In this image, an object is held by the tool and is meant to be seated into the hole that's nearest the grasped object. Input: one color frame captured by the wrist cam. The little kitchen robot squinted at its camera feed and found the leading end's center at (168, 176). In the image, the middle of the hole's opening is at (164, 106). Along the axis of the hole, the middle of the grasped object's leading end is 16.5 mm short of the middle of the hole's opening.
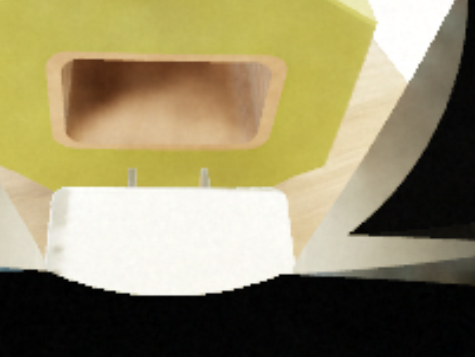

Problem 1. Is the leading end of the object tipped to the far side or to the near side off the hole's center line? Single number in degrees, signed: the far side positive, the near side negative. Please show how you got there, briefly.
Leading end at (168, 176)
20 mm back along its center line: (169, 278)
If it were straight, that would be at (172, 275)
The difference has a component of 3.2 px to the far side
At about 2.6 px/mm, that's 3.2 / 2.6 = 1.2 mm
Its tail end leans asin(1.2 / 20) = 3° that way, so its leading end points to the near side
Answer: -3

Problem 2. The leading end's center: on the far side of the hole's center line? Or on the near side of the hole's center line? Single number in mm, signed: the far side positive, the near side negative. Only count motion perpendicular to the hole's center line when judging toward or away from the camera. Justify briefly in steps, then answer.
Leading end at (168, 176), hole at (164, 106)
Gap along the axis ≈ 16.5 mm
Pushed straight in, it lands at (165, 107)
Its miss has a component of 1.2 px to the far side
Scale that way ≈ 3.32 px/mm
Offset = 1.2 / 3.32 = 0.4 mm
Answer: 0.4

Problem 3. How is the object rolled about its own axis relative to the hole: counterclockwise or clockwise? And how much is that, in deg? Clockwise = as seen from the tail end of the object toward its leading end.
counterclockwise, 2°
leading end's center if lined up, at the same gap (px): (167, 175)
